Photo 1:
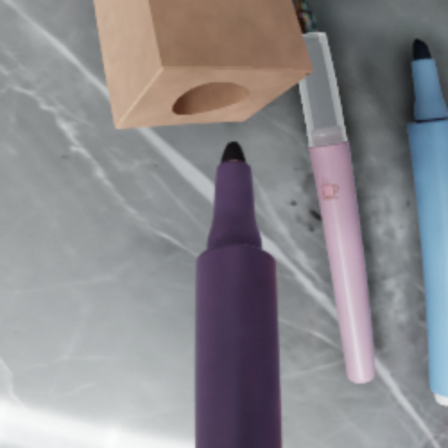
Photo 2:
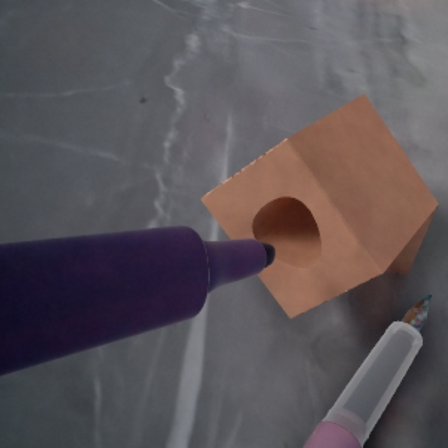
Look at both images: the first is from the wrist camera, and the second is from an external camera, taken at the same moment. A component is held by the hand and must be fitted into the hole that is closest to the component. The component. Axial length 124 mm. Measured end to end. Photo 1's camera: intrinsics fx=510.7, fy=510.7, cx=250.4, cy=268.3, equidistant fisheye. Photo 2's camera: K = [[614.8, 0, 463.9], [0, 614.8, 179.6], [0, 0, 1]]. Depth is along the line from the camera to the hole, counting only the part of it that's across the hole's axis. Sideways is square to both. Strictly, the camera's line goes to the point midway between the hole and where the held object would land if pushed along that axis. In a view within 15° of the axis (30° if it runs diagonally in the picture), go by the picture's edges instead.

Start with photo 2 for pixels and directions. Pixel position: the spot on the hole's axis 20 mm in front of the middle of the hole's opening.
(232, 279)

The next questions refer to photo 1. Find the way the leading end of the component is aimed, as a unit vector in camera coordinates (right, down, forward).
[-0.02, -0.95, 0.32]

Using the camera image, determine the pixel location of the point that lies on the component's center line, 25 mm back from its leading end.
(234, 252)

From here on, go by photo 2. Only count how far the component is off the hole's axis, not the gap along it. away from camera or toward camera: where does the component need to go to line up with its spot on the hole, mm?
away from camera, 4 mm

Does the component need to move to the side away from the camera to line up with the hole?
Yes

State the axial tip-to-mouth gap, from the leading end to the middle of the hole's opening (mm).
11

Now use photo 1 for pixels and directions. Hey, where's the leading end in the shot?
(233, 140)

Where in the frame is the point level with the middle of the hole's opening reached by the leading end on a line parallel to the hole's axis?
(222, 91)

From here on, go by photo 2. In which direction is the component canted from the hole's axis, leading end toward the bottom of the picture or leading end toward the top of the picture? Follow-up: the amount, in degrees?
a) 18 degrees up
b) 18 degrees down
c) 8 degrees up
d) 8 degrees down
b

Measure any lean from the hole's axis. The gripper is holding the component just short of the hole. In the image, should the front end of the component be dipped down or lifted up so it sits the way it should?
up

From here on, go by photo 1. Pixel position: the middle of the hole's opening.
(210, 98)

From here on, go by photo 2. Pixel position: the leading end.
(273, 254)

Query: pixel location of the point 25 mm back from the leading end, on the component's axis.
(181, 272)

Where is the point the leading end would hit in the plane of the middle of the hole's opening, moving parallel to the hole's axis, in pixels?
(302, 229)

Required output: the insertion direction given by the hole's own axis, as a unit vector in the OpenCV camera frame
[0.29, -0.37, 0.88]

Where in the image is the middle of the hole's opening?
(288, 233)

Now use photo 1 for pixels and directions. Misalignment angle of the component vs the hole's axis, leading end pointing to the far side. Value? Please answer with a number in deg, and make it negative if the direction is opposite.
18

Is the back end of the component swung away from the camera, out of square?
No

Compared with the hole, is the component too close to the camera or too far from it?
Too close

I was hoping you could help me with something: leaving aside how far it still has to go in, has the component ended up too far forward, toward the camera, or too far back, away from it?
forward
